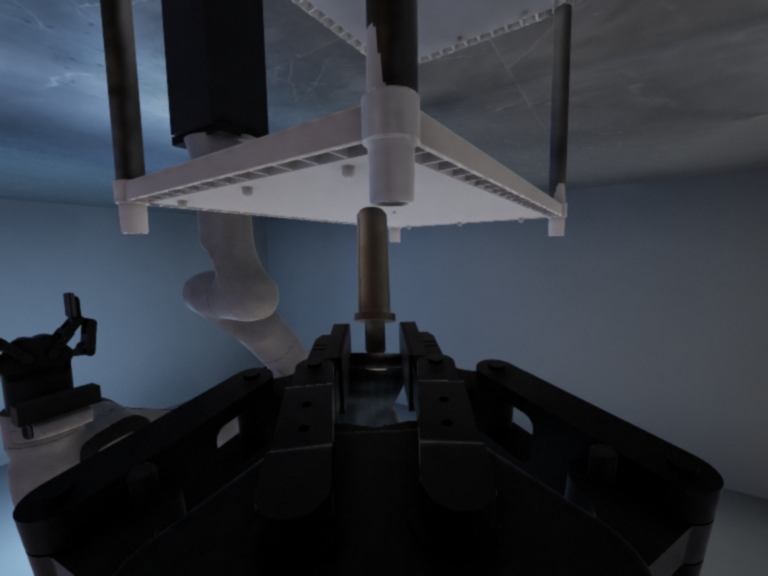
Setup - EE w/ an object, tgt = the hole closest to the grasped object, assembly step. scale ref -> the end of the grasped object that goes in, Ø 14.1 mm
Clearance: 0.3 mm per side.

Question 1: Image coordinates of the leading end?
(371, 210)

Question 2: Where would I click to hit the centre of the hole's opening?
(391, 204)

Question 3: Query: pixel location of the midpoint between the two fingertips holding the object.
(375, 349)

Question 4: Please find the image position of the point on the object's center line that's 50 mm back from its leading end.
(370, 318)

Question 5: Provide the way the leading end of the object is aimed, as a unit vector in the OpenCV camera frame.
[0.00, -0.99, 0.13]

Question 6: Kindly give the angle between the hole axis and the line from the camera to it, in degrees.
82°

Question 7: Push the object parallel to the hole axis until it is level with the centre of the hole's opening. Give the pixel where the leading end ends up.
(371, 205)

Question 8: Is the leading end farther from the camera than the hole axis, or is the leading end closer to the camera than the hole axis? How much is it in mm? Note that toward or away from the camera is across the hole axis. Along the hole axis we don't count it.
Hard to tell from this view: probably between 1.0 mm closer and 12.0 mm farther. I'd look again from closer, or from another side.

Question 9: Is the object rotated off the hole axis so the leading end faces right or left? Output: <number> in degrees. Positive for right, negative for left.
1

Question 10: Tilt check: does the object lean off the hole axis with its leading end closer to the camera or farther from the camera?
farther

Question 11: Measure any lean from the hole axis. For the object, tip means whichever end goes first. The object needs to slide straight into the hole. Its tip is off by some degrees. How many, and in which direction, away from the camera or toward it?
13 degrees, away from the camera.

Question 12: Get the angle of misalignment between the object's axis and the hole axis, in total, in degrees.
13°
